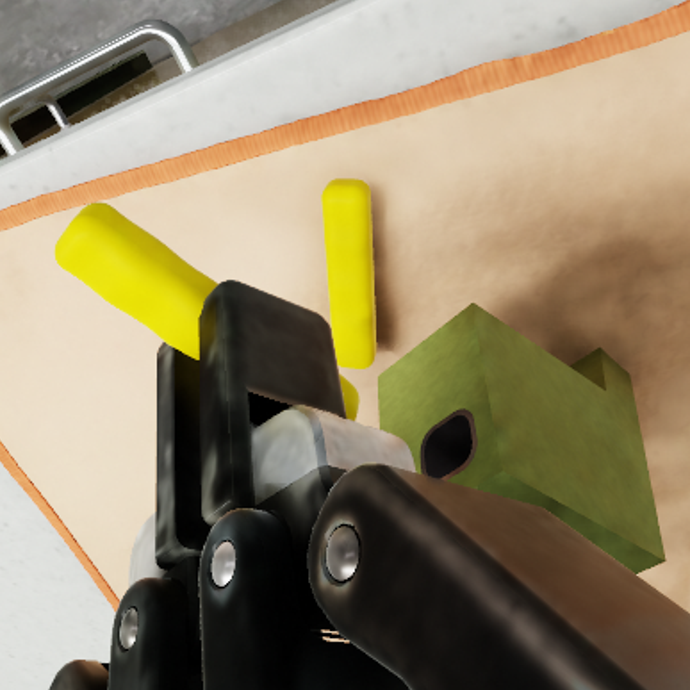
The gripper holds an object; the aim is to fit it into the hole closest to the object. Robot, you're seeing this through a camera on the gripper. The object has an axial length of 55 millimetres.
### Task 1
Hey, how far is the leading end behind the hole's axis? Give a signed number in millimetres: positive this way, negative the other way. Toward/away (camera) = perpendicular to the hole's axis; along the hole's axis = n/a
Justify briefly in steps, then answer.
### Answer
Leading end at (345,422), hole at (447,447)
Gap along the axis ≈ 22.8 mm
Pushed straight in, it lands at (442,473)
Its miss has a component of 6.9 px toward the viewer
Scale that way ≈ 3.45 px/mm
Offset = 6.9 / 3.45 = 2.0 mm
Answer: -2.0
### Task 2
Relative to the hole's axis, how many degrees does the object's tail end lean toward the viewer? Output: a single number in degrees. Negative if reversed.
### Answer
-8
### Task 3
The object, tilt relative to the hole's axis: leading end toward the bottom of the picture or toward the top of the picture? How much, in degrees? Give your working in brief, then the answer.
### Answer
Leading end at (345,422)
50 mm back along its center line: (97,245)
If it were straight, that would be at (75,280)
The difference has a component of 41.7 px toward the top of the picture
At about 6.82 px/mm, that's 41.7 / 6.82 = 6.1 mm
Its tail end leans asin(6.1 / 50) = 7° that way, so its leading end points toward the bottom of the picture
Answer: Down, 7°
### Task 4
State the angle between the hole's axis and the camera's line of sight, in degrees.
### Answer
52°
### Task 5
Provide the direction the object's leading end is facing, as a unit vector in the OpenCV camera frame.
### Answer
[0.77, 0.59, 0.24]
